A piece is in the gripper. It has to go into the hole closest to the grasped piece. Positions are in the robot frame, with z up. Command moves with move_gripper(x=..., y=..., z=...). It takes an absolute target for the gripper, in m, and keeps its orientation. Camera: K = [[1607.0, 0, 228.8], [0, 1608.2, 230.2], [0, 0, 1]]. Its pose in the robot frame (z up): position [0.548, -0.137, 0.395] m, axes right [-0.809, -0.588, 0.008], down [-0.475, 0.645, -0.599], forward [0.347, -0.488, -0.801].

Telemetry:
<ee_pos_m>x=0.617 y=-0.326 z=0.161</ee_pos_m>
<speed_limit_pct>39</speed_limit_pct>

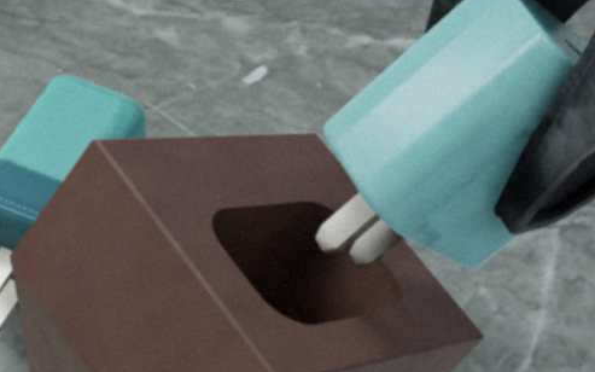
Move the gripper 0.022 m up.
move_gripper(x=0.617, y=-0.326, z=0.183)
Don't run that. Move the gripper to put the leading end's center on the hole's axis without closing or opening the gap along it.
move_gripper(x=0.620, y=-0.325, z=0.163)
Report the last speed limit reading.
39%
